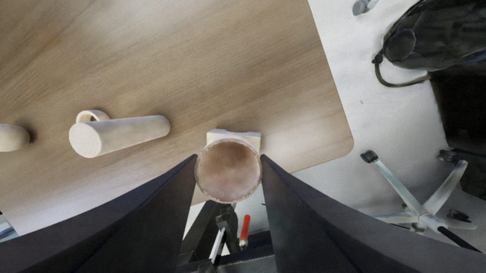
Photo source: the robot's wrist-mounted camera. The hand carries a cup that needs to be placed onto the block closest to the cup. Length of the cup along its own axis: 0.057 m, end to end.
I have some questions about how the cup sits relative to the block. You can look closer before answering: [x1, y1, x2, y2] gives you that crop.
[190, 120, 290, 220]
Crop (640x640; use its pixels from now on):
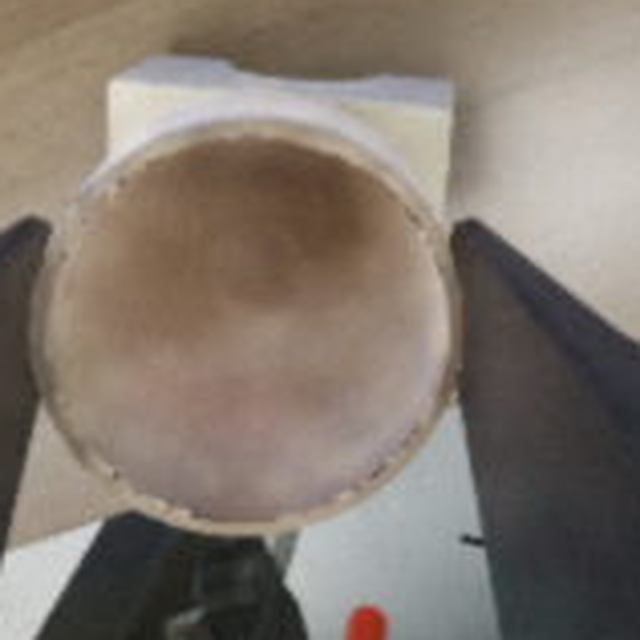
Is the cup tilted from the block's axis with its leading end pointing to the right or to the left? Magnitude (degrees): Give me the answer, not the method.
11° left
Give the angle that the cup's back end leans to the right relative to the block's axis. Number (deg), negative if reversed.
11
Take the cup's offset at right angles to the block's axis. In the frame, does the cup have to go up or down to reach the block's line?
It has to go up in the frame.
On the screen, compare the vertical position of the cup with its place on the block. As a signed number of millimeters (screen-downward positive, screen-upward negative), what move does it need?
-3 mm
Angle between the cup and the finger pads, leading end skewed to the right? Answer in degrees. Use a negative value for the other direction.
1
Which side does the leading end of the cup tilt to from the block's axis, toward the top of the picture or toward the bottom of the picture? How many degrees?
5° down
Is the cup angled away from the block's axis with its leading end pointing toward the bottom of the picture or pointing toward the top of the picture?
Down
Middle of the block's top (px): [272, 175]
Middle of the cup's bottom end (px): [263, 208]
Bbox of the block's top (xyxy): [105, 78, 454, 272]
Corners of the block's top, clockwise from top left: [106, 78], [454, 109], [439, 272], [105, 235]
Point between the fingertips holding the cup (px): [245, 238]
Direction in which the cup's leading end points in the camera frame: [-0.05, -0.12, 0.99]
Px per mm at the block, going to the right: 5.6
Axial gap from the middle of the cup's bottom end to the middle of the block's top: 0.010 m
